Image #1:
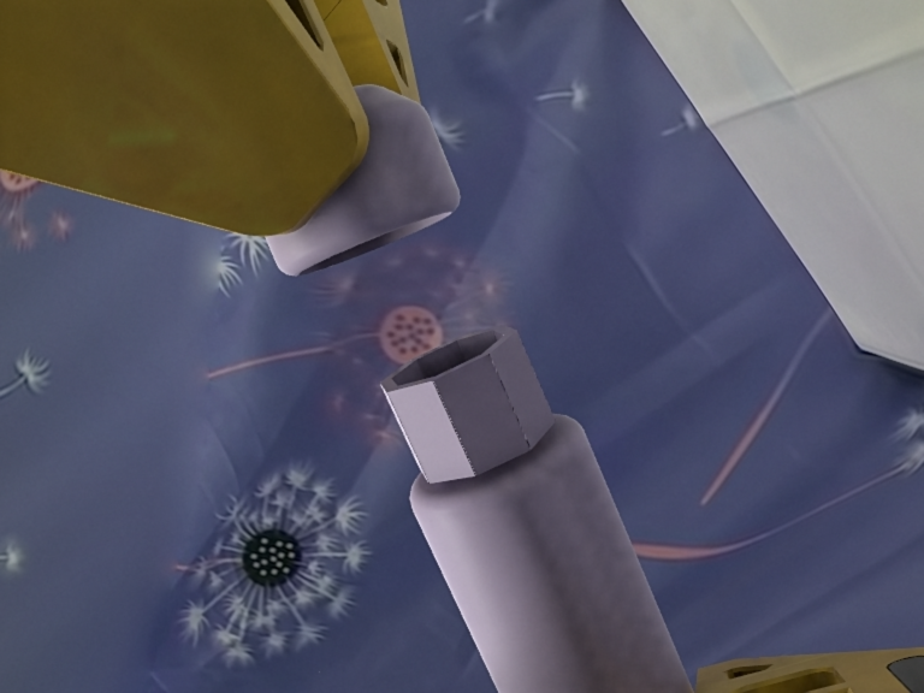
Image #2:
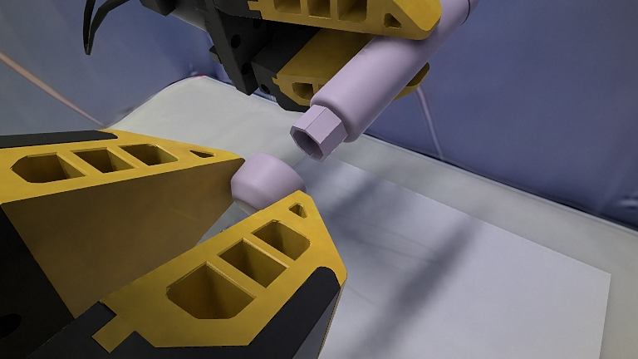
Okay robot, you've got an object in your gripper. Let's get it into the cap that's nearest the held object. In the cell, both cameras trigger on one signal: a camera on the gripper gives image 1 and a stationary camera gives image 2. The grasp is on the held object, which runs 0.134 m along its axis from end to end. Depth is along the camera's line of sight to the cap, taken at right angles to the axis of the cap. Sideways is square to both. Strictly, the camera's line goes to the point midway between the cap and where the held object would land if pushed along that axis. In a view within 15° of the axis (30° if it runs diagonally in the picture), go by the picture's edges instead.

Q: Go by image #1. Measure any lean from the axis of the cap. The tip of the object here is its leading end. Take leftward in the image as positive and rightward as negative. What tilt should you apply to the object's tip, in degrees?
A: -2°

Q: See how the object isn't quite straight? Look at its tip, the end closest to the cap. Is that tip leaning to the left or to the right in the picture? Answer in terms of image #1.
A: Left

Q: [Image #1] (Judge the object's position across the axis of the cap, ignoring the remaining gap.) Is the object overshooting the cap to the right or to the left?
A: right

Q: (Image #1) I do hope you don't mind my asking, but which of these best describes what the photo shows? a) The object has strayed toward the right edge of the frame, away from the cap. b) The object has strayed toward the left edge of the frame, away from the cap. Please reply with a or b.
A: a

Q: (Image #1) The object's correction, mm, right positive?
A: -2.5 mm

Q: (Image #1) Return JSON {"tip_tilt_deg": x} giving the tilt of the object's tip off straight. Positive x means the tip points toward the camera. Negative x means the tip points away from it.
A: {"tip_tilt_deg": 7}
